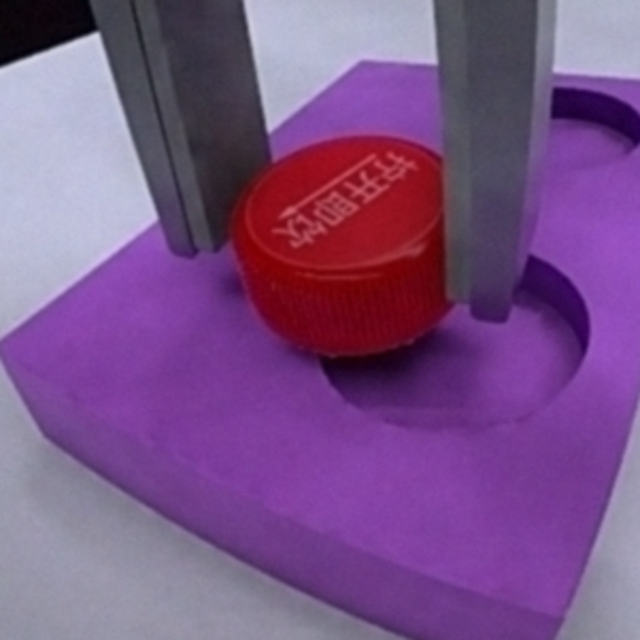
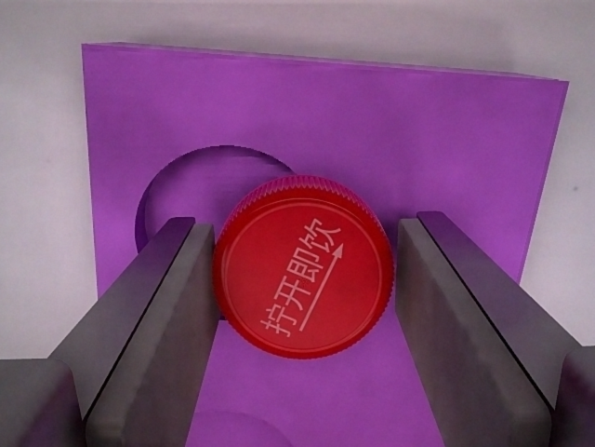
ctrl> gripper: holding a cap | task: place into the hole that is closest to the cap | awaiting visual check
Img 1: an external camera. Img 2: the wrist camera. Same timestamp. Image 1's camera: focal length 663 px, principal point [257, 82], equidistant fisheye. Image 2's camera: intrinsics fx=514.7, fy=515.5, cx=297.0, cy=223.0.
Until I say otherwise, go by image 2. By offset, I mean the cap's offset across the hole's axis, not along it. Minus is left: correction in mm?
-13.5 mm
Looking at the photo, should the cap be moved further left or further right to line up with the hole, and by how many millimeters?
Further left, 13.5 mm
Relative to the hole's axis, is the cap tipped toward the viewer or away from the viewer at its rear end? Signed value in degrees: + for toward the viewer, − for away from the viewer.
6.2
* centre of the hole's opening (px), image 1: [453, 323]
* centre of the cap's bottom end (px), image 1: [358, 269]
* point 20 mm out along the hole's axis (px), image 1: [448, 192]
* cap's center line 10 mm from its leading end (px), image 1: [348, 212]
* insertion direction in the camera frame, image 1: [0.18, 0.92, 0.35]
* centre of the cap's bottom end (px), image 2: [302, 256]
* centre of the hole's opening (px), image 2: [229, 238]
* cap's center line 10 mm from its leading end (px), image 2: [303, 274]
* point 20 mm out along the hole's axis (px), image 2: [217, 287]
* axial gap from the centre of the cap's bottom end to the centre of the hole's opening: 5.1 mm
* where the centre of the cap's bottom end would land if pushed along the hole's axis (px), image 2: [301, 245]
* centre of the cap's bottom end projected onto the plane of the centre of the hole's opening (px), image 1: [362, 297]
